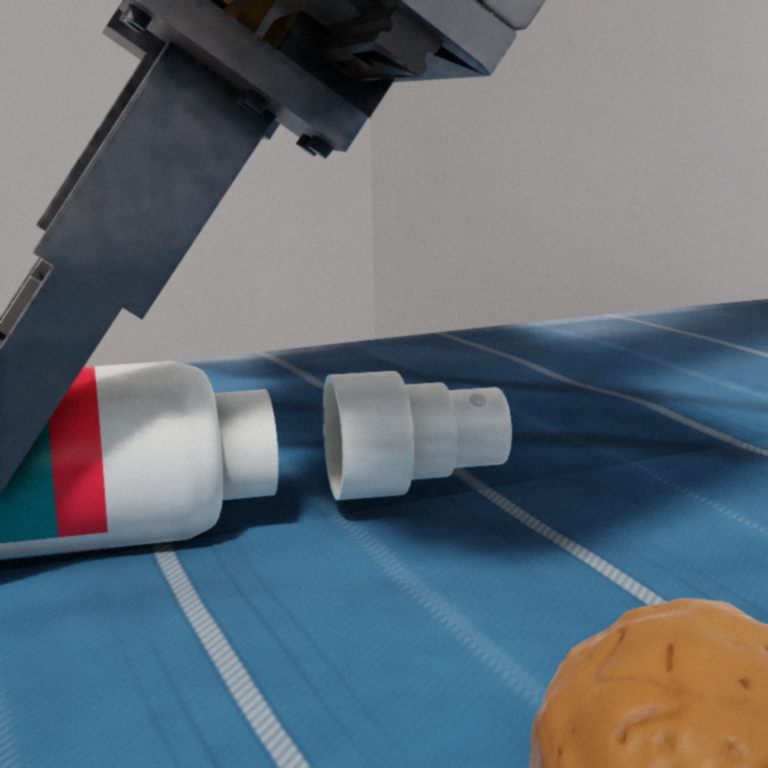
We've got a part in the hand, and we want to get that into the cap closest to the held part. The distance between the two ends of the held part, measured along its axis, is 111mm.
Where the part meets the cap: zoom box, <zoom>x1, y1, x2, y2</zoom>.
<zoom>0, 310, 430, 740</zoom>
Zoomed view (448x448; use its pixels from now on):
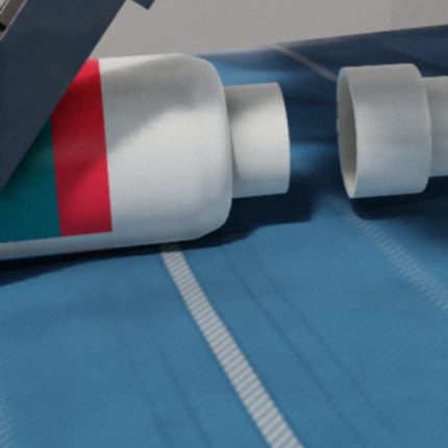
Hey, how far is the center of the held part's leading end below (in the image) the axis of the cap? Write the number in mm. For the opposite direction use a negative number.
0.1
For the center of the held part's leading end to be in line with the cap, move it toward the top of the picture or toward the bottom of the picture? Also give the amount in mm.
0.1 mm up
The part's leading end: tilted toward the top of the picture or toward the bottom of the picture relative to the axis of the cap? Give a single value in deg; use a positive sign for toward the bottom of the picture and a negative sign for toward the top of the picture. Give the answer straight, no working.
-1
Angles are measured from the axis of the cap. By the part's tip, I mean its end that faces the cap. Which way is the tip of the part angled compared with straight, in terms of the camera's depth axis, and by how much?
Away from the camera, 3°
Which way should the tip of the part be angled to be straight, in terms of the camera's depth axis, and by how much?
Toward the camera, 3°
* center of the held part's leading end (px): (280, 137)
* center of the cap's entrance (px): (346, 132)
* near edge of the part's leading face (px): (288, 137)
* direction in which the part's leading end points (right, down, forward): [0.97, -0.07, 0.24]
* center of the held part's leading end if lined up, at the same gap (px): (280, 137)
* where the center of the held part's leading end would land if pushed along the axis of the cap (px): (346, 133)
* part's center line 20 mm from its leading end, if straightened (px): (171, 145)
